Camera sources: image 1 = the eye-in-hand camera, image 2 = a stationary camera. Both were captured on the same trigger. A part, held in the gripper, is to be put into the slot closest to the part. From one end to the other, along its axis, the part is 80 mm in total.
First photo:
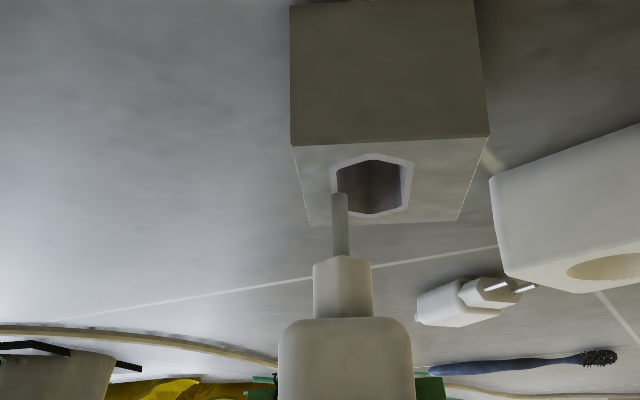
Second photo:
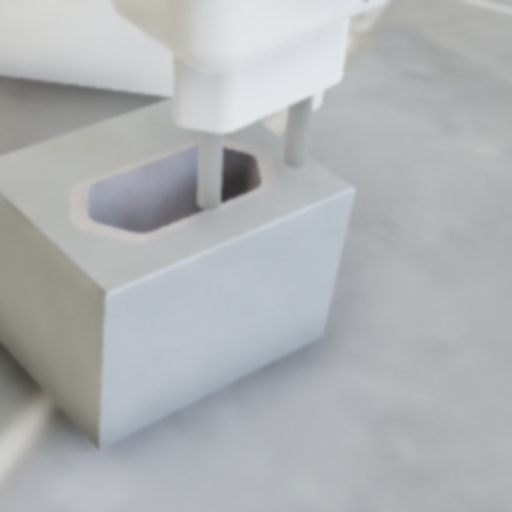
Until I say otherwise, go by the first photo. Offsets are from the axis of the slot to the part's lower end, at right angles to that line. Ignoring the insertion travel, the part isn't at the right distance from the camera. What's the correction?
Bring it closer to the camera.
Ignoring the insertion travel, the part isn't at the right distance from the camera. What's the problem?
It's too far from the camera.
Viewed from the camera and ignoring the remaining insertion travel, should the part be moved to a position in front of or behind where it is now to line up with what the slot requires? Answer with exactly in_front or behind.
in_front
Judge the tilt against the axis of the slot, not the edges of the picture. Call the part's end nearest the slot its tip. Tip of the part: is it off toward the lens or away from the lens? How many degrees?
Away from the lens, 6°
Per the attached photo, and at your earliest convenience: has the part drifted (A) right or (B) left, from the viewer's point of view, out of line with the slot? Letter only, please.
B
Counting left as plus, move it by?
-7.7 mm
